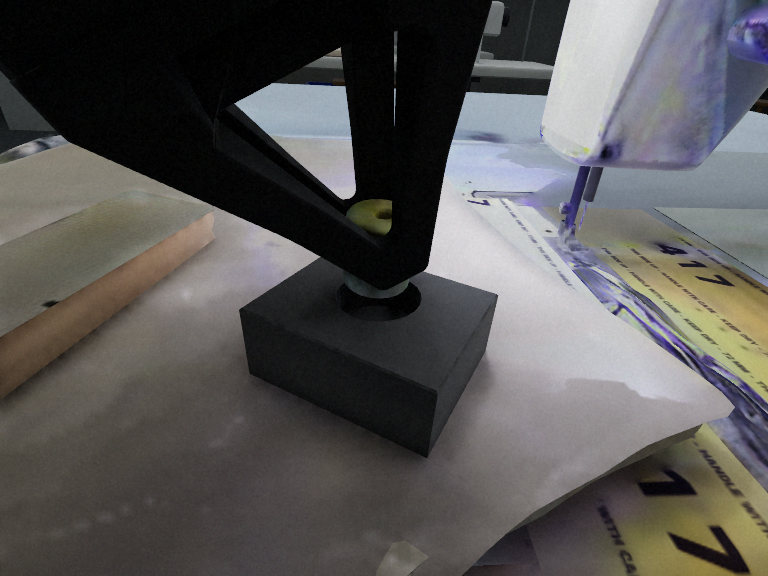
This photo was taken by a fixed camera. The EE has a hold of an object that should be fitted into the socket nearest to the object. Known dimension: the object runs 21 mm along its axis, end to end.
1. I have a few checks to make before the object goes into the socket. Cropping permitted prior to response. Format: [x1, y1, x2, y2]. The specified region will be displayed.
[260, 180, 440, 360]
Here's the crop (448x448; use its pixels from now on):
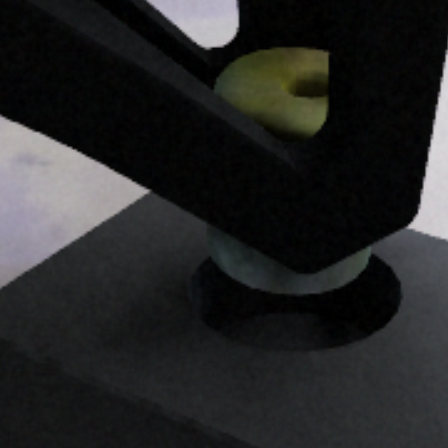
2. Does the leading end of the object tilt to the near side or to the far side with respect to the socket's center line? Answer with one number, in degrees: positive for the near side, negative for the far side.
-5
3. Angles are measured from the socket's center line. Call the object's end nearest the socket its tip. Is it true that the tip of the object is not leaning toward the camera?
Yes
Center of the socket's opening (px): [295, 287]
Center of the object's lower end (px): [288, 242]
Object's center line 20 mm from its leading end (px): [310, 92]
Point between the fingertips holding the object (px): [317, 196]
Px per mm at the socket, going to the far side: 4.5
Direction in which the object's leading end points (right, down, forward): [-0.13, 0.79, 0.59]
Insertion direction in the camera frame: [-0.05, 0.85, 0.53]
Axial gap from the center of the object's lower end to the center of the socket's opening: 5.5 mm
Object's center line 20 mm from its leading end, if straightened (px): [296, 85]
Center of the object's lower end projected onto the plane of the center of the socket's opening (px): [286, 281]
